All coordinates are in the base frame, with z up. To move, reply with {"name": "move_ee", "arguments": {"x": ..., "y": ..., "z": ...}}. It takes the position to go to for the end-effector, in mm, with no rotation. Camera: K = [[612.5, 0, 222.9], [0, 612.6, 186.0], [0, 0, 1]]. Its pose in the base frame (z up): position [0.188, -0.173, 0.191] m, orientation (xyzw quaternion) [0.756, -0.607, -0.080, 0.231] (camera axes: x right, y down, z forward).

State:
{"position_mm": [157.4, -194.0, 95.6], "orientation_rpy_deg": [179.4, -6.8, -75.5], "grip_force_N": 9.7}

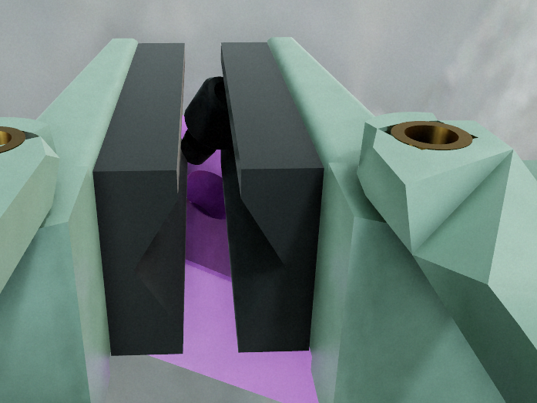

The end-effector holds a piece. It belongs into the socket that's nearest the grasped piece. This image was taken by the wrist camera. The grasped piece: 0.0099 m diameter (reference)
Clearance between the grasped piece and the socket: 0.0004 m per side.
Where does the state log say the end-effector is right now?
[157.4, -194.0, 95.6]

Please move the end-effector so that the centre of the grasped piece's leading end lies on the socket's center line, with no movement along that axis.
{"name": "move_ee", "arguments": {"x": 154.9, "y": -199.4, "z": 99.2}}
